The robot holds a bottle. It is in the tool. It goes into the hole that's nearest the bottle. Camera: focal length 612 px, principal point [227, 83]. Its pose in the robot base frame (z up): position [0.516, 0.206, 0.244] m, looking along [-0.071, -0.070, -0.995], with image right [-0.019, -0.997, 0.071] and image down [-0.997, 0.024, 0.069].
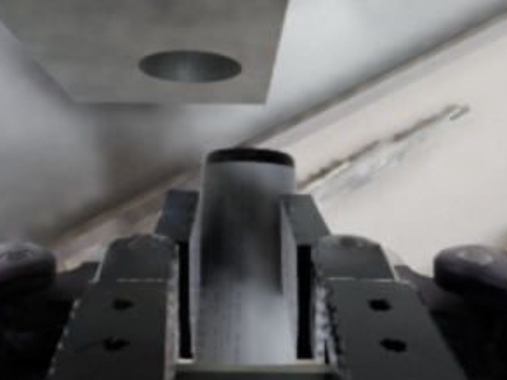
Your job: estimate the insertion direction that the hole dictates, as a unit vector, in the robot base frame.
[0.94, -0.06, -0.35]
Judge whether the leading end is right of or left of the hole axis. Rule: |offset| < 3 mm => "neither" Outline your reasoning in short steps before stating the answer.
Leading end at [249, 154], hole at [190, 68]
Gap along the axis ≈ 25.8 mm
Pushed straight in, it lands at [250, 58]
Its miss has a component of 59.7 px right
Scale that way ≈ 3.65 px/mm
Offset = 59.7 / 3.65 = 16.4 mm
Answer: Right
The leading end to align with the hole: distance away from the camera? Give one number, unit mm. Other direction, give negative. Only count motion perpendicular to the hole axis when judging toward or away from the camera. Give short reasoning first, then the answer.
Leading end at [249, 154], hole at [190, 68]
Gap along the axis ≈ 25.8 mm
Pushed straight in, it lands at [250, 58]
Its miss has a component of 10.6 px toward the camera
Scale that way ≈ 1.15 px/mm
Offset = 10.6 / 1.15 = 9.2 mm
Answer: +9.2
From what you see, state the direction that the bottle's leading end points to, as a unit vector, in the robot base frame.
[0.94, -0.08, -0.34]
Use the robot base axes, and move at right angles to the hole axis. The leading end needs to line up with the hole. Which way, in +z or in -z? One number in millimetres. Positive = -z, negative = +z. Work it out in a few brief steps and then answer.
Move right ≈ -16.4 mm, along [-0.04, -1.00, 0.06]
Move away from the camera ≈ 9.2 mm, along [-0.35, -0.04, -0.94]
z: -16.4 × 0.06 + 9.2 × -0.94 = -9.6 mm
Answer: +9.6
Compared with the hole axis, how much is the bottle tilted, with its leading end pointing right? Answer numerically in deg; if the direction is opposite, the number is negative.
+1
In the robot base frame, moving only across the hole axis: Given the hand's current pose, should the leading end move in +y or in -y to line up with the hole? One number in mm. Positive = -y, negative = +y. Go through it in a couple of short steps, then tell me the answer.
Move right ≈ -16.4 mm, along [-0.04, -1.00, 0.06]
Move away from the camera ≈ 9.2 mm, along [-0.35, -0.04, -0.94]
y: -16.4 × -1.0 + 9.2 × -0.04 = 16.0 mm
Answer: -16.0
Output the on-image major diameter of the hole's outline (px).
105 px
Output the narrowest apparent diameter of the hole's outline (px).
32 px
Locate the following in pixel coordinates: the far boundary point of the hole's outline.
[192, 82]
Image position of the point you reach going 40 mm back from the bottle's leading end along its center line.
[244, 322]
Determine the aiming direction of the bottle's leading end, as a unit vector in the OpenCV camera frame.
[0.04, -0.96, 0.28]
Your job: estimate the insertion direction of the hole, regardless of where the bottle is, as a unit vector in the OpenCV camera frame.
[0.02, -0.96, 0.29]
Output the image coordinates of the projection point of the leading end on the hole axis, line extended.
[186, 159]
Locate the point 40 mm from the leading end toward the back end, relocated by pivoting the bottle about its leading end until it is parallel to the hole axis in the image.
[247, 322]
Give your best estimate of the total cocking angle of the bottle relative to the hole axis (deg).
1°
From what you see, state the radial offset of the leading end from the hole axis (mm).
18.8 mm
